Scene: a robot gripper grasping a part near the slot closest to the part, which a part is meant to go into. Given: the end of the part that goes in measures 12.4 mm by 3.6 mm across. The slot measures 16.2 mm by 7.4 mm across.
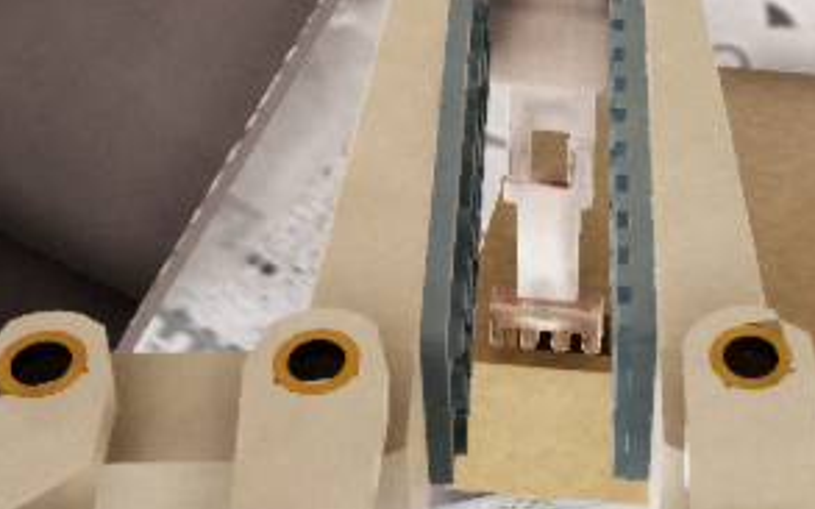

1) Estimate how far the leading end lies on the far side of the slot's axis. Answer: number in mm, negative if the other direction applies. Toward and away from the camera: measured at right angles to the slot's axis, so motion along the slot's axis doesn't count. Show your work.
Leading end at (546, 341), slot at (581, 333)
Gap along the axis ≈ 0.6 mm
Pushed straight in, it lands at (546, 345)
Its miss has a component of 12.8 px nearer to the camera
Scale that way ≈ 5.44 px/mm
Offset = 12.8 / 5.44 = 2.4 mm
So: -2.4
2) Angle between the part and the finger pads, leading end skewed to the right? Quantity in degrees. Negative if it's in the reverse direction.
-1
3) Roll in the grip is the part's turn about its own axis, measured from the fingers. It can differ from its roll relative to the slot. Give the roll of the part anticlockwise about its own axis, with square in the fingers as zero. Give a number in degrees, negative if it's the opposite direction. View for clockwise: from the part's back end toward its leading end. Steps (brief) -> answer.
Across its leading end, its midline runs from (492, 337) to (599, 346)
Square in the fingers, that would run from (491, 341) to (600, 342)
So it's rolled about 8° clockwise
So: -8
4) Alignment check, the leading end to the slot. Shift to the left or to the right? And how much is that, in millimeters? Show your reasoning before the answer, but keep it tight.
Leading end at (546, 341), slot at (581, 333)
Gap along the axis ≈ 0.6 mm
Pushed straight in, it lands at (546, 345)
Its miss has a component of 35.1 px to the left
Scale that way ≈ 8.69 px/mm
Offset = 35.1 / 8.69 = 4.0 mm
So: 4.0 mm right
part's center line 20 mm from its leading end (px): (548, 198)
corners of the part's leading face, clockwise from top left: (494, 328), (601, 337), (598, 355), (489, 346)
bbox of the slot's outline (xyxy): [506, 307, 653, 359]
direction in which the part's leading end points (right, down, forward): [-0.08, 0.86, 0.51]
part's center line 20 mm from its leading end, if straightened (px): (547, 197)
